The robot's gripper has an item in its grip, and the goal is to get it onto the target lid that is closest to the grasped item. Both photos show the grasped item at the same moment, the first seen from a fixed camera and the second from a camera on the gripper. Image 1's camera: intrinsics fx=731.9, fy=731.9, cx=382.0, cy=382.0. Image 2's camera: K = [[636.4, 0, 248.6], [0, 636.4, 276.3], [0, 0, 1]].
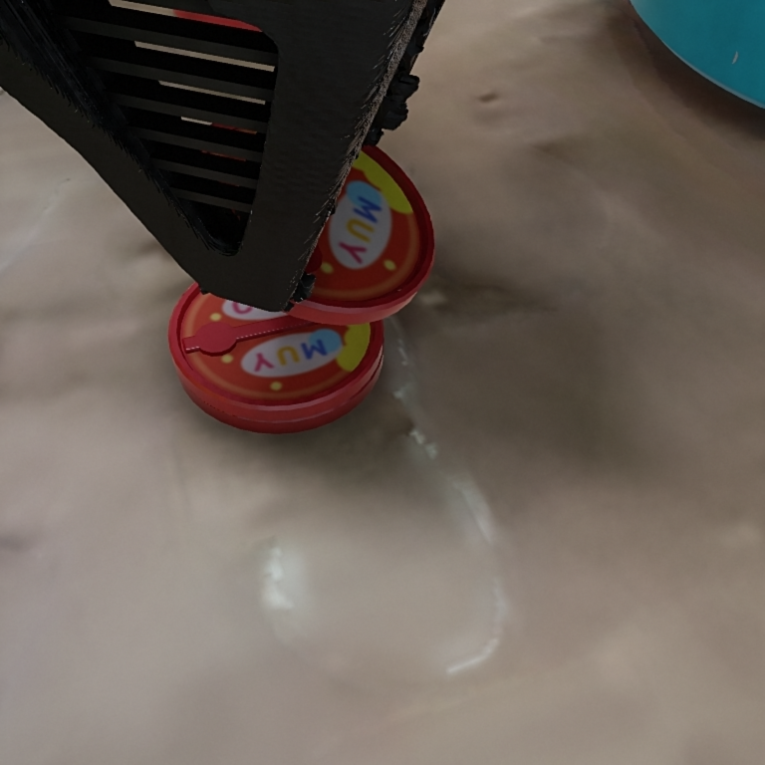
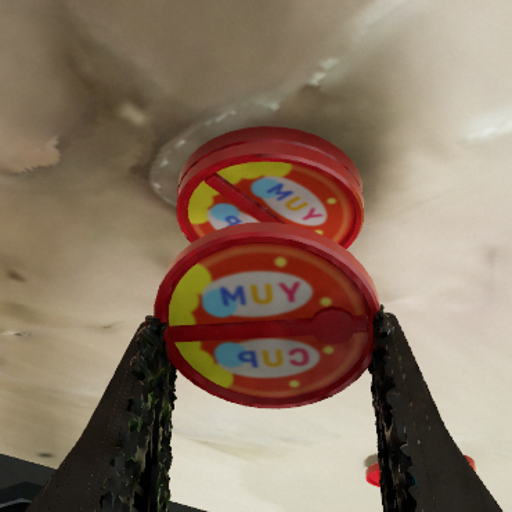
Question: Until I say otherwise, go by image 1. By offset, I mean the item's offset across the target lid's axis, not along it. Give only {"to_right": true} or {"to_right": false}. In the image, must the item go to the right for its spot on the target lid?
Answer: {"to_right": false}

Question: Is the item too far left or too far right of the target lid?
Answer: right

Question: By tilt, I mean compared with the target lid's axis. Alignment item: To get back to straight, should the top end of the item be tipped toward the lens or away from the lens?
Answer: The top end should be tipped 8° away from the lens.

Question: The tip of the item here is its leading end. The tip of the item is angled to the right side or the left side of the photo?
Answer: It is angled to the left side.

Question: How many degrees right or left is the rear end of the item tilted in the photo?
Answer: 20° right.

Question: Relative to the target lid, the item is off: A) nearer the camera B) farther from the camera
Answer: A

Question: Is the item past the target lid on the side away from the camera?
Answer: No

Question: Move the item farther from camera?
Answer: Yes
